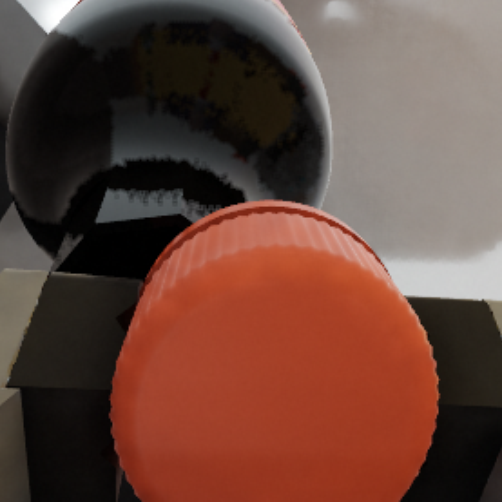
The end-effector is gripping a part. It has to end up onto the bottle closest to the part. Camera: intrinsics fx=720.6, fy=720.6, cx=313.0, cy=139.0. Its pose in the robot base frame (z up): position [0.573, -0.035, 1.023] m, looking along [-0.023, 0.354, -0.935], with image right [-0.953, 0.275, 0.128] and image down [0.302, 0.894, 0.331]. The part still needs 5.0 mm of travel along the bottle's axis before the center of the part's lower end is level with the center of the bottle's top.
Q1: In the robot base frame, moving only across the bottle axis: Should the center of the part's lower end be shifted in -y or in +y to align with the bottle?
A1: -y

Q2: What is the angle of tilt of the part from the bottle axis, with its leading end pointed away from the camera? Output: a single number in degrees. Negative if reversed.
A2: 14

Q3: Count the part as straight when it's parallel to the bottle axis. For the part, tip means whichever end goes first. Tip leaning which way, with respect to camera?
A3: Away from the camera.
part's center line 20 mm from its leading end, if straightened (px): (283,458)

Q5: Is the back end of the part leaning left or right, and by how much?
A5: Left, 2°
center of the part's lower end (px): (267,329)

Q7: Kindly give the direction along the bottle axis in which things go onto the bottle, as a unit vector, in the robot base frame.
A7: [0.00, 0.00, -1.00]
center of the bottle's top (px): (153,306)
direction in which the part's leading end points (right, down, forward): [-0.11, -0.08, 0.99]
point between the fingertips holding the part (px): (267,319)

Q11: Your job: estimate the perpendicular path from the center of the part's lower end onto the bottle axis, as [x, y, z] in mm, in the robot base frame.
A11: [12.6, -4.6, 0.0]

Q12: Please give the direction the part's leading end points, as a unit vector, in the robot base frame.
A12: [0.06, 0.24, -0.97]

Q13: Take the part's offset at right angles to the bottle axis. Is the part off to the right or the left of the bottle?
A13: It's off to the right.

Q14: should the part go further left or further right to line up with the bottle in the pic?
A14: further left
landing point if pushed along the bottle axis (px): (265,305)
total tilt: 15 degrees
